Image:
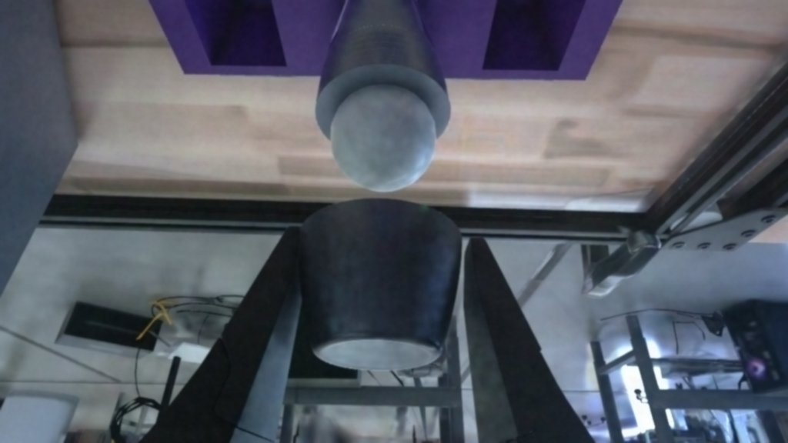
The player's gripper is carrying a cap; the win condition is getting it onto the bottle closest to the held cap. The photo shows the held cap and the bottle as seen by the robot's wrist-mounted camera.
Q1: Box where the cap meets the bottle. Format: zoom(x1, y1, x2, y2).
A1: zoom(230, 80, 570, 420)
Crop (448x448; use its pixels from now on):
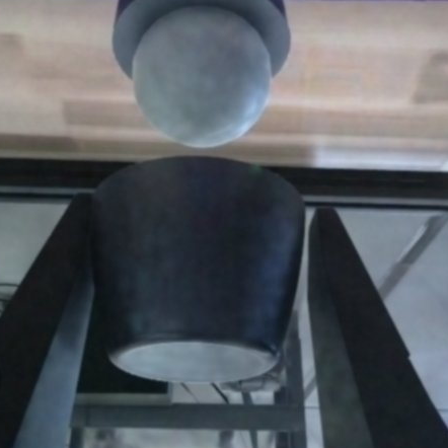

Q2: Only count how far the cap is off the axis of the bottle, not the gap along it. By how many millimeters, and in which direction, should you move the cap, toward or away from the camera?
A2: 1.6 mm toward the camera

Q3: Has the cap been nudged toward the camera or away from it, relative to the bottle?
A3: Away from it

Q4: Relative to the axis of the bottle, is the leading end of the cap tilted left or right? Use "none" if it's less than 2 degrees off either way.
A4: none
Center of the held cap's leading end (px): [198, 215]
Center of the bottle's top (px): [200, 132]
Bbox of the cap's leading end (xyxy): [90, 154, 305, 259]
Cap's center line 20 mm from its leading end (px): [194, 305]
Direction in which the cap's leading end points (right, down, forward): [0.02, -0.85, 0.52]
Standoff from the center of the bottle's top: 20.6 mm
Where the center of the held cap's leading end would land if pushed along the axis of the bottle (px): [201, 137]
